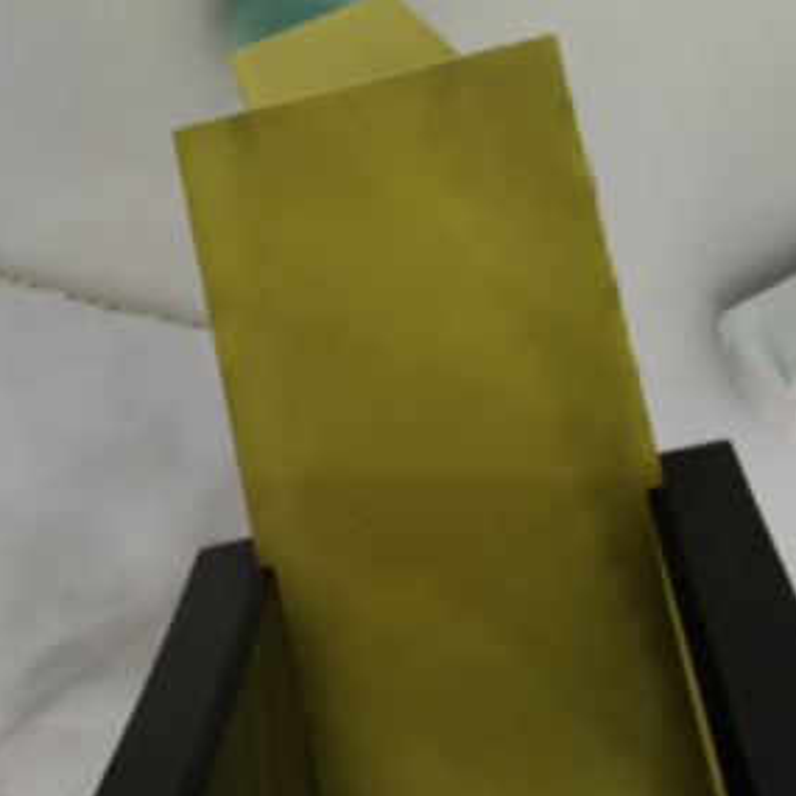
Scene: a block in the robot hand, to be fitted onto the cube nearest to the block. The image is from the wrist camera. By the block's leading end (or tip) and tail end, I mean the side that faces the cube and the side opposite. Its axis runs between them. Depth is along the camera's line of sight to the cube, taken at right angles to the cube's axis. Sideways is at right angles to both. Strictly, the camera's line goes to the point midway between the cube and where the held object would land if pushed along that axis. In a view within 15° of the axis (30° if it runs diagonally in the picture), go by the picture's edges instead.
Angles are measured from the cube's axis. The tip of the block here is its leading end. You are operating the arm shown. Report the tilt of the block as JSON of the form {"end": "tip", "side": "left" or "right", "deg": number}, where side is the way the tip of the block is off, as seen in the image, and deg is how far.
{"end": "tip", "side": "right", "deg": 14}
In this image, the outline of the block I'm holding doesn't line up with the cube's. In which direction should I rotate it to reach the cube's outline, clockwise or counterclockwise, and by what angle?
Counterclockwise, 2°.
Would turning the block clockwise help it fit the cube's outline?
No.
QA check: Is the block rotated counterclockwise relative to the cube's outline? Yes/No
No
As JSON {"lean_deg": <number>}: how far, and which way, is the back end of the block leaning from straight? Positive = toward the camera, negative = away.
{"lean_deg": 13}
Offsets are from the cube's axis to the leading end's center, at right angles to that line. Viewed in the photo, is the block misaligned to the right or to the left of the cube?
Left
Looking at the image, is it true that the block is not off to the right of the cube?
Yes
